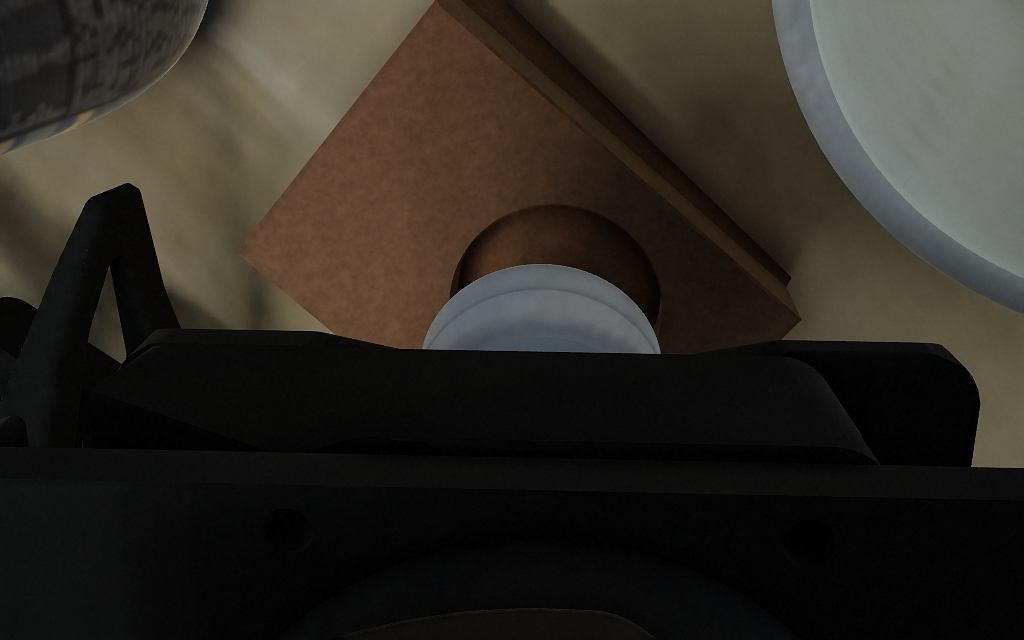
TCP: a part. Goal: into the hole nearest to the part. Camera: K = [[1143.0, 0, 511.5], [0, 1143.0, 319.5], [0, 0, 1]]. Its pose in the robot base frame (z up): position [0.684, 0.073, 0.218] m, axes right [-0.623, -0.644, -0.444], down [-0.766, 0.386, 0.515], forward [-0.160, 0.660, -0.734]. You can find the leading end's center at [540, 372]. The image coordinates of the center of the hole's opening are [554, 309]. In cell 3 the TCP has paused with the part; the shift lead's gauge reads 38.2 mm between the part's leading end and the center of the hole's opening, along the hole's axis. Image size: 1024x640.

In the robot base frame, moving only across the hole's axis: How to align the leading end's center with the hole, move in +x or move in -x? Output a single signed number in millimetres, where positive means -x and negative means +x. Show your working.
Move right ≈ -0.4 mm, along [-0.78, -0.55, -0.28]
Move away from the camera ≈ -0.2 mm, along [-0.62, 0.70, 0.35]
x: -0.4 × -0.78 + -0.2 × -0.62 = 0.4 mm
=> -0.4
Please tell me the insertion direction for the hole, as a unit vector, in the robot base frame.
[0.00, 0.45, -0.89]
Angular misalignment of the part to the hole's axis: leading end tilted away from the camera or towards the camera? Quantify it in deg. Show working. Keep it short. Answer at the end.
Leading end at [540, 372]
10 mm back along its center line: [540, 403]
If it were straight, that would be at [535, 393]
The difference has a component of 8.8 px away from the camera
At about 5.76 px/mm, that's 8.8 / 5.76 = 1.5 mm
Its tail end leans asin(1.5 / 10) = 9° that way, so its leading end points towards the camera
=> Towards, 9°
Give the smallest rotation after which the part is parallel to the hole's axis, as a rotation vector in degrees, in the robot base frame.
[3, 10, 5]
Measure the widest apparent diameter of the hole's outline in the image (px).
213 px
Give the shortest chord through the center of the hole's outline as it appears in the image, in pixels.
203 px
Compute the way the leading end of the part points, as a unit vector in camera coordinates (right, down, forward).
[0.02, -0.45, 0.89]
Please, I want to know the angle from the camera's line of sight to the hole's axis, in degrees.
17°
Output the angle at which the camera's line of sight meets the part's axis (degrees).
29°
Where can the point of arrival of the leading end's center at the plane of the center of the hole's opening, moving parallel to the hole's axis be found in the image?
[556, 310]
